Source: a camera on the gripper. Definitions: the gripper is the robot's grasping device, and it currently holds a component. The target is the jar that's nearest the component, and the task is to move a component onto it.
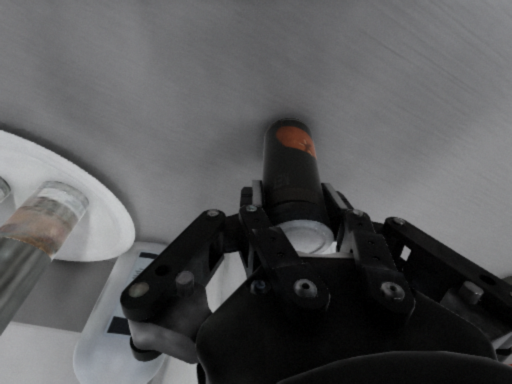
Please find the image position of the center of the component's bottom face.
[294, 224]
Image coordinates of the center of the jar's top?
[293, 222]
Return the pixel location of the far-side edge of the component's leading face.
[295, 242]
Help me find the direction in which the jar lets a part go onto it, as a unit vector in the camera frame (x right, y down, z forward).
[0.05, -0.72, 0.69]
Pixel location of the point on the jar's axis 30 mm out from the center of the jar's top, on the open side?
[295, 268]
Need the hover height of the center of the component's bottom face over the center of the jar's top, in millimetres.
1.7 mm
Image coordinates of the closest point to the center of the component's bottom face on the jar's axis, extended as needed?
[293, 224]
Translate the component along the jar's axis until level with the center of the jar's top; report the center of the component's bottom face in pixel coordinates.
[293, 221]
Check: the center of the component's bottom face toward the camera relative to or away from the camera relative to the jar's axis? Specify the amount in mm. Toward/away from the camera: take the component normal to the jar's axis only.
Toward, 0.4 mm
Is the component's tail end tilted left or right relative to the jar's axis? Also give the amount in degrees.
Right, 4.2°
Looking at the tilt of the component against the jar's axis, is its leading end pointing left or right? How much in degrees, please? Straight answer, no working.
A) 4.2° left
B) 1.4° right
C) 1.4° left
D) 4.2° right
A
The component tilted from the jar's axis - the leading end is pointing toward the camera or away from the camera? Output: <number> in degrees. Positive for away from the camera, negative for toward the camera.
-1.4
